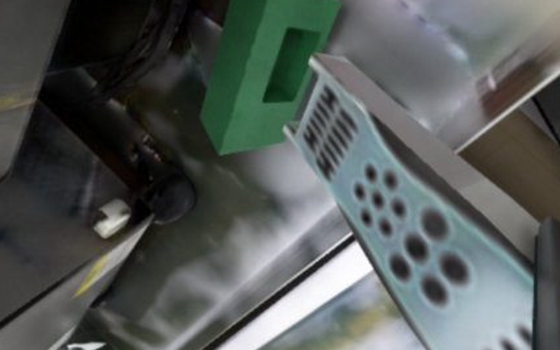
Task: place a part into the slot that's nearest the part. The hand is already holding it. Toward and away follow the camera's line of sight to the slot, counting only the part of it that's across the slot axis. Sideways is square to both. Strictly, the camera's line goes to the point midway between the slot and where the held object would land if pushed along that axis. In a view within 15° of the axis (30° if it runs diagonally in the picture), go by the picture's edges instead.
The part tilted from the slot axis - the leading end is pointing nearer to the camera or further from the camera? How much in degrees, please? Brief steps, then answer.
If it were straight, the part would be seen about 52° from end-on
It's seen about 49° from end-on
Its tail end leans 52 - 49 = 3° nearer to the camera, so its leading end points further from the camera
So: 3° further
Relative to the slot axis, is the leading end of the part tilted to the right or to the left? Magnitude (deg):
1° right
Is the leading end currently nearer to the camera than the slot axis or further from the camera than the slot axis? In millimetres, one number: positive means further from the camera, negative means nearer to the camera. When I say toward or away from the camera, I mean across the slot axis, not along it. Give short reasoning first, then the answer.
Leading end at (312, 94), slot at (291, 68)
Gap along the axis ≈ 26.9 mm
Pushed straight in, it lands at (290, 70)
Its miss has a component of 1.1 px further from the camera
Scale that way ≈ 1.08 px/mm
Offset = 1.1 / 1.08 = 1.0 mm
So: 1.0
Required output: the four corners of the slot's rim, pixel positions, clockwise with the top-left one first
(287, 26), (322, 31), (294, 101), (260, 104)
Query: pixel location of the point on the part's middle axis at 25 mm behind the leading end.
(335, 120)
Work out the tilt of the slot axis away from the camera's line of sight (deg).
46
